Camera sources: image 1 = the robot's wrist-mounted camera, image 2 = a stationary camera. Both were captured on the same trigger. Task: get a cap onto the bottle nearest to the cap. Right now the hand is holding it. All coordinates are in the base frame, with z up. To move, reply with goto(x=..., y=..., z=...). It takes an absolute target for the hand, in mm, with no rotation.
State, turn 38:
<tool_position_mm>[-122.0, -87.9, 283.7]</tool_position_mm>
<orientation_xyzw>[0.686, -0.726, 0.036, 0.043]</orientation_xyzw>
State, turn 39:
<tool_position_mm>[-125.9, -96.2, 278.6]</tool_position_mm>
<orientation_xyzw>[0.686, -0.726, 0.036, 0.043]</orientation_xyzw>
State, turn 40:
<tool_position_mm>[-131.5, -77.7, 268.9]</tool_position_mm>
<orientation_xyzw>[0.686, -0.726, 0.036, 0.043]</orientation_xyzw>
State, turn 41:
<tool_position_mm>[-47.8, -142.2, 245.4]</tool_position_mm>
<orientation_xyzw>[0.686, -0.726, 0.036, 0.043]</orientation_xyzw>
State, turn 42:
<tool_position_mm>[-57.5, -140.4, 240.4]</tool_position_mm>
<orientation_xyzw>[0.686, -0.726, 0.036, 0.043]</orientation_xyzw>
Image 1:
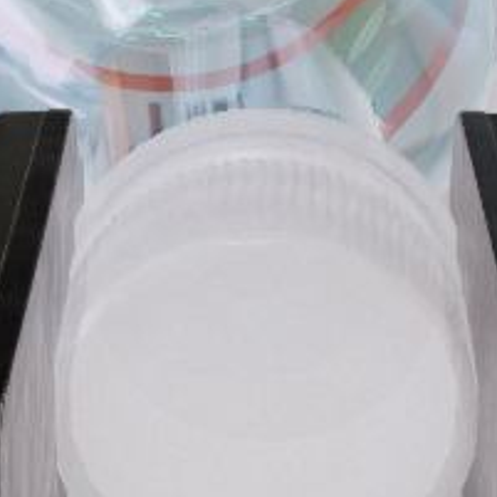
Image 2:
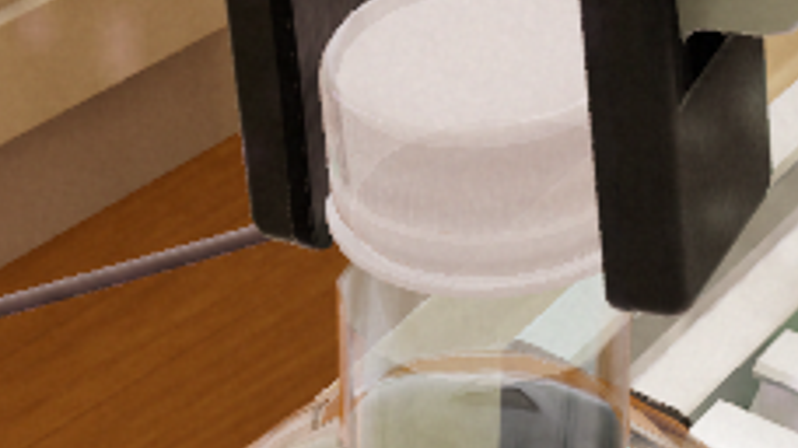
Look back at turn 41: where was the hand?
[-47.8, -142.2, 245.4]
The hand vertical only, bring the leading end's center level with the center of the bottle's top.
goto(x=-57.5, y=-140.4, z=231.8)
